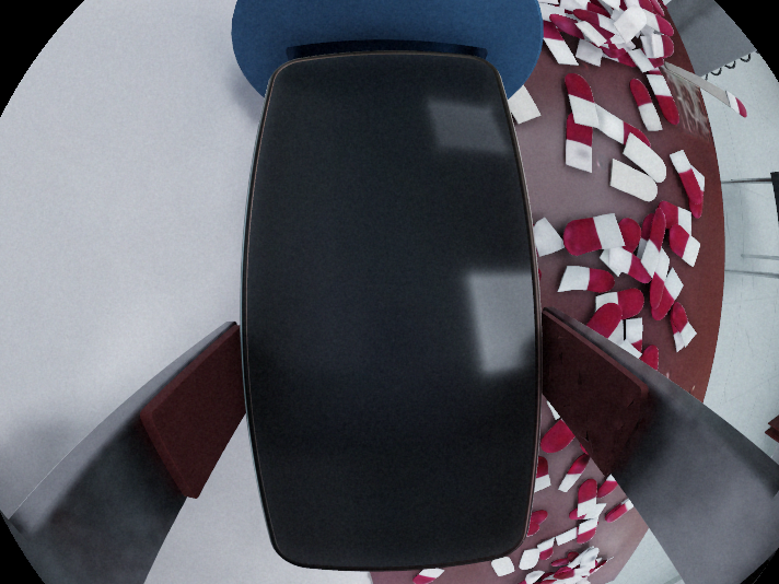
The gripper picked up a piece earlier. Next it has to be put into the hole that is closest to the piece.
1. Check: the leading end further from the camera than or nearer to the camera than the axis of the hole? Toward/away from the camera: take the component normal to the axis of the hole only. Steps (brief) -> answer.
Leading end at [384, 60], hole at [386, 53]
Gap along the axis ≈ 15.7 mm
Pushed straight in, it lands at [385, 38]
Its miss has a component of 15.1 px nearer to the camera
Scale that way ≈ 1.79 px/mm
Offset = 15.1 / 1.79 = 8.4 mm
Answer: nearer

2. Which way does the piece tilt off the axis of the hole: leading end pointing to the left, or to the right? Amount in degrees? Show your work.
Leading end at [384, 60]
50 mm back along its center line: [386, 171]
If it were straight, that would be at [381, 170]
The difference has a component of 5.3 px to the right
At about 3.53 px/mm, that's 5.3 / 3.53 = 1.5 mm
Its back end leans asin(1.5 / 50) = 2° that way, so its leading end points to the left
Answer: left, 2°

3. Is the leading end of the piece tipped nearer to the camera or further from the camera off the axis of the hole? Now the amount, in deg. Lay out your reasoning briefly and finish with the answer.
If it were straight, the piece would be seen about 39° from end-on
It's seen about 40° from end-on
Its back end leans 40 - 39 = 1° further from the camera, so its leading end points nearer to the camera
Answer: nearer, 1°

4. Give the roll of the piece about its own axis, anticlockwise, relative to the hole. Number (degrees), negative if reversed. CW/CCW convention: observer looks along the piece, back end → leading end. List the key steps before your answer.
Across its leading end, its midline runs from [290, 69] to [479, 65]
Matched to the hole, that would run from [289, 68] to [479, 66]
So it's rolled about 1° anticlockwise
Answer: +1

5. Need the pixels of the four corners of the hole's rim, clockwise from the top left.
[284, 47], [489, 49], [480, 73], [292, 72]

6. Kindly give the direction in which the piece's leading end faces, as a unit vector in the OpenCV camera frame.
[-0.03, -1.00, 0.04]
